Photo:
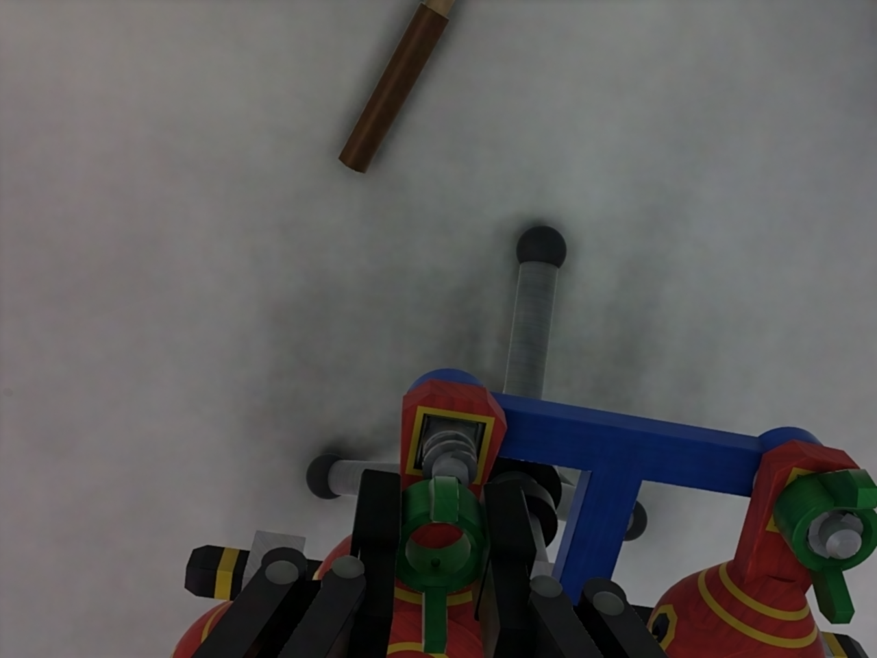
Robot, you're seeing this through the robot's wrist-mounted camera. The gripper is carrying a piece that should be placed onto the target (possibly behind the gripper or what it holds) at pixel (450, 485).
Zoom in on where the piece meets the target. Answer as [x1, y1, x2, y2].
[360, 440, 530, 610]
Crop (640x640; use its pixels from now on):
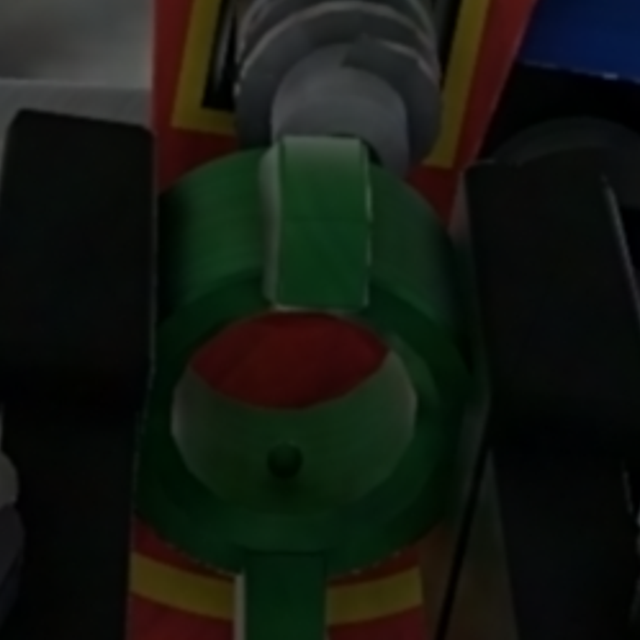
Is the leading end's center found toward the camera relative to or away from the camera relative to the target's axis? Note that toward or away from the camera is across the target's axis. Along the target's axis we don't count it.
away
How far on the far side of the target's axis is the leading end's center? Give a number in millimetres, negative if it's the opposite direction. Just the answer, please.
4.9
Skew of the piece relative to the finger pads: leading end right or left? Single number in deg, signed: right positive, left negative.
0
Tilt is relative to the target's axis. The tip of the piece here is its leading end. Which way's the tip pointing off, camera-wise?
Away from the camera.
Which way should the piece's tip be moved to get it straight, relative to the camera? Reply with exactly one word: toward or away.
toward
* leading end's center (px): (285, 296)
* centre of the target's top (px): (341, 171)
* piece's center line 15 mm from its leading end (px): (298, 483)
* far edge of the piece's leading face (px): (295, 445)
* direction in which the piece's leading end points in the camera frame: [-0.04, -0.36, 0.93]
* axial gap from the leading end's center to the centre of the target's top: 3.4 mm
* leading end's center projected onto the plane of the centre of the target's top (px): (283, 256)
